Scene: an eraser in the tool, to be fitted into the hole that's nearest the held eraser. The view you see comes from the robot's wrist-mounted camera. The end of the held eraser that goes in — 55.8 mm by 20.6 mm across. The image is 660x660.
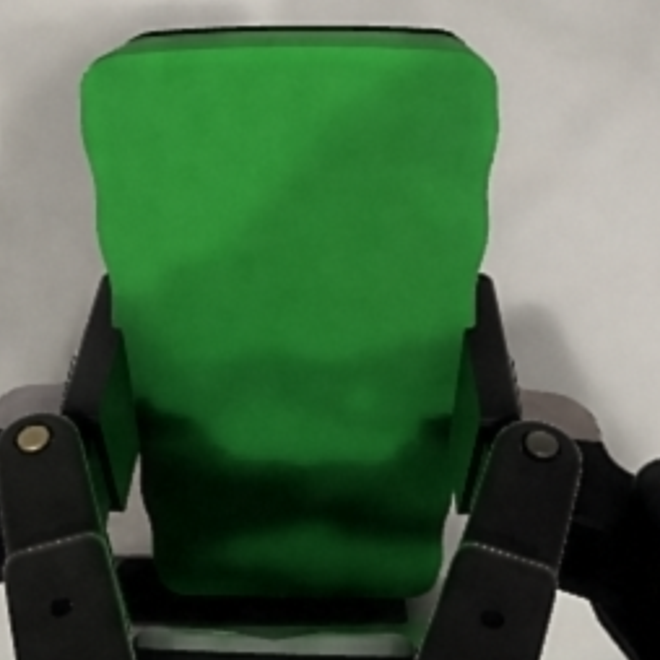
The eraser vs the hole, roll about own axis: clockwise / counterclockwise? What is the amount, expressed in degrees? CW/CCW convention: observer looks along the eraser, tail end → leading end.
Clockwise, 2 deg

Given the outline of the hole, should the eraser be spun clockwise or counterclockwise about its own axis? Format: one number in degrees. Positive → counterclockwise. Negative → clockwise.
2

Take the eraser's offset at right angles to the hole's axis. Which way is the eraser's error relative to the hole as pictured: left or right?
Right

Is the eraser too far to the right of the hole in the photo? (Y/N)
Y

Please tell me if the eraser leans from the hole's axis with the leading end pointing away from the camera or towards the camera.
Away

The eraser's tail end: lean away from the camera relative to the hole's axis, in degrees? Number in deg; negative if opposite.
-11

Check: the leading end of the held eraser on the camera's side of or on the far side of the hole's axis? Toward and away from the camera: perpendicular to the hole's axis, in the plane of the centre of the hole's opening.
Far side
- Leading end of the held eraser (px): (299, 564)
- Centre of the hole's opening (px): (242, 587)
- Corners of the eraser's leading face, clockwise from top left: (186, 528), (416, 531), (423, 602), (173, 598)
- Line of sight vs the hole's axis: 54 deg
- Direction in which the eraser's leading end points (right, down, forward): [0.01, 0.73, 0.68]
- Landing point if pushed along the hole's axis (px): (299, 576)
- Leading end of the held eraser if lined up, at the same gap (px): (242, 575)
